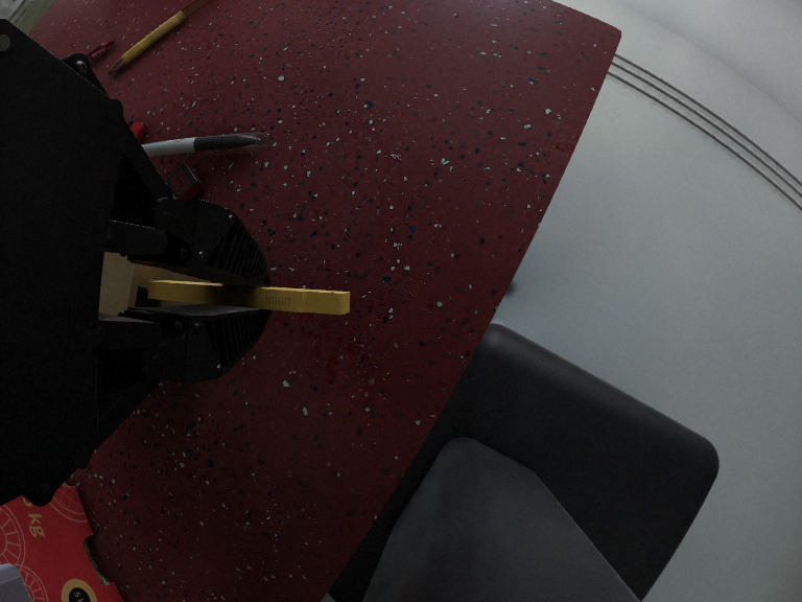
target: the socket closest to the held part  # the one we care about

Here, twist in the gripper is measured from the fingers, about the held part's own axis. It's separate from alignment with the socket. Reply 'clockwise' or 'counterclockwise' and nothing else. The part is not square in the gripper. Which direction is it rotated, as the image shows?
counterclockwise

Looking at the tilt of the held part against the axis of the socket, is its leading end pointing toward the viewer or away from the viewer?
Away

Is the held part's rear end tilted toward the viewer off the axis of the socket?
Yes

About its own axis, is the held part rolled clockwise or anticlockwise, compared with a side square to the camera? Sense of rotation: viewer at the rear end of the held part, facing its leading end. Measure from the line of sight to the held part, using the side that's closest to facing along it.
Anticlockwise

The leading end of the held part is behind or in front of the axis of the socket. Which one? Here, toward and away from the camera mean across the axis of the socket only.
Behind

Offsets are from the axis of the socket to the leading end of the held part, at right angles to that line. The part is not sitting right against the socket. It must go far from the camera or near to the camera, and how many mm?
Near to the camera, by 2.9 mm.

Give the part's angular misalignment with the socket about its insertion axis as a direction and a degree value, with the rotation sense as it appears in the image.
anticlockwise 14 deg

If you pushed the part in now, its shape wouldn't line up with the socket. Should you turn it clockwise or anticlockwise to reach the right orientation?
Turn it clockwise.

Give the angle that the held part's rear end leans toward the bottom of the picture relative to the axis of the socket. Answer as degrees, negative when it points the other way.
1

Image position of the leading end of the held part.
[156, 289]

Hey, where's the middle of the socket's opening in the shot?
[148, 302]

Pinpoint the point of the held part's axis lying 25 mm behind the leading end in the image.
[193, 291]

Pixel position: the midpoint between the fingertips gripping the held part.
[244, 296]

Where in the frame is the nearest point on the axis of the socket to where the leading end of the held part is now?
[152, 302]

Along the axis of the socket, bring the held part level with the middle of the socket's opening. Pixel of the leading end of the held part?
[152, 288]

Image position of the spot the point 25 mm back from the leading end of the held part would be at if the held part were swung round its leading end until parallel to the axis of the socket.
[194, 291]
